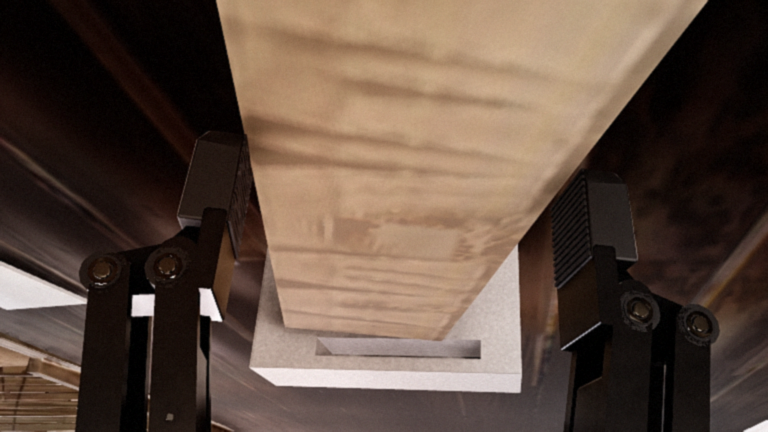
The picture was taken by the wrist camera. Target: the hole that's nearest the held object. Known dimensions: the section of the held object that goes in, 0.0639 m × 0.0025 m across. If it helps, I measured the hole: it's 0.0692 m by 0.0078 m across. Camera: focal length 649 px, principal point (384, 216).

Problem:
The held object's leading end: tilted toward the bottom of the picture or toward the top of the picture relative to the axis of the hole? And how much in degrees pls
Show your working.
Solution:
Leading end at (364, 331)
50 mm back along its center line: (373, 296)
If it were straight, that would be at (335, 289)
The difference has a component of 8.2 px toward the bottom of the picture
At about 2.8 px/mm, that's 8.2 / 2.8 = 2.9 mm
Its back end leans asin(2.9 / 50) = 3° that way, so its leading end points toward the top of the picture
Answer: Up, 3°
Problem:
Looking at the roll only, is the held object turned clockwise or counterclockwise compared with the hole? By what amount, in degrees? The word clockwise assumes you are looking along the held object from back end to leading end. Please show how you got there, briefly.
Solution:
Across its leading end, its midline runs from (285, 324) to (441, 338)
Matched to the hole, that would run from (285, 324) to (441, 337)
So it's rolled about 1° clockwise
Answer: Clockwise, 1°
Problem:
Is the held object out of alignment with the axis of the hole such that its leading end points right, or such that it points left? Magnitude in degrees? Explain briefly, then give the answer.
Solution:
Leading end at (364, 331)
50 mm back along its center line: (373, 296)
If it were straight, that would be at (335, 289)
The difference has a component of 37.1 px right
At about 2.9 px/mm, that's 37.1 / 2.9 = 12.8 mm
Its back end leans asin(12.8 / 50) = 15° that way, so its leading end points left
Answer: Left, 15°
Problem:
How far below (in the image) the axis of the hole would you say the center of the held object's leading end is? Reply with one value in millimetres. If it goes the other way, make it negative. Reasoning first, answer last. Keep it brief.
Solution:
Leading end at (364, 331), hole at (396, 347)
Gap along the axis ≈ 10.2 mm
Pushed straight in, it lands at (368, 338)
Its miss has a component of 10.8 px toward the top of the picture
Scale that way ≈ 2.35 px/mm
Offset = 10.8 / 2.35 = 4.6 mm
Answer: -4.6
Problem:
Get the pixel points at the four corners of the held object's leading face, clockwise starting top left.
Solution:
(285, 321), (441, 335), (441, 341), (285, 327)
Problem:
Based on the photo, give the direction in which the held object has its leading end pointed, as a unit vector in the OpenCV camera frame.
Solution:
[-0.09, 0.39, 0.91]
